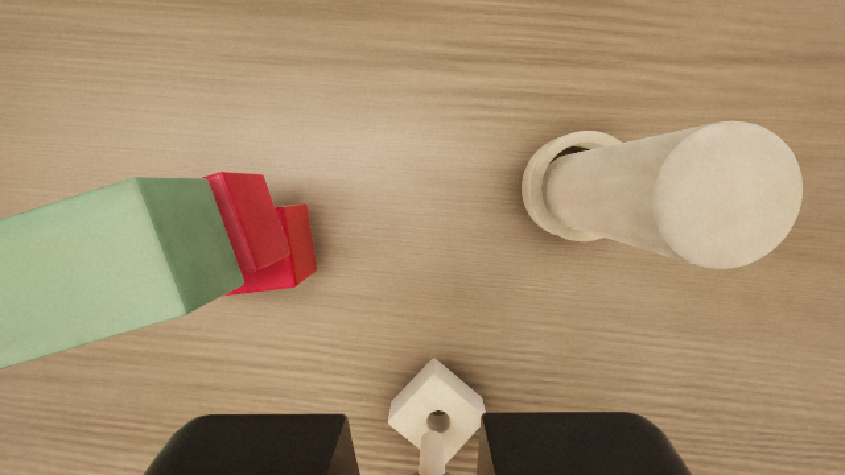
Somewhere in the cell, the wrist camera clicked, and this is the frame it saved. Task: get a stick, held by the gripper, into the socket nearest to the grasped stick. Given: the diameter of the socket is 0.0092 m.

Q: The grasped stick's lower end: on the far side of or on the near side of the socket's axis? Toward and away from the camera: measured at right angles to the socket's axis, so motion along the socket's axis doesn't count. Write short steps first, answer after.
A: Leading end at x=432, y=441, socket at x=438, y=422
Gap along the axis ≈ 7.5 mm
Pushed straight in, it lands at x=432, y=429
Its miss has a component of 7.5 px to the far side
Scale that way ≈ 2.31 px/mm
Offset = 7.5 / 2.31 = 3.2 mm
Answer: far side
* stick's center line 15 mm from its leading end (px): x=432, y=466
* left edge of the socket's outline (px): x=426, y=422
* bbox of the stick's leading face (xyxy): [420, 430, 443, 451]
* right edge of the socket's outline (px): x=450, y=422
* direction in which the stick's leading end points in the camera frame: [0.03, -0.12, 0.99]
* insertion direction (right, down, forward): [0.02, -0.13, 0.99]
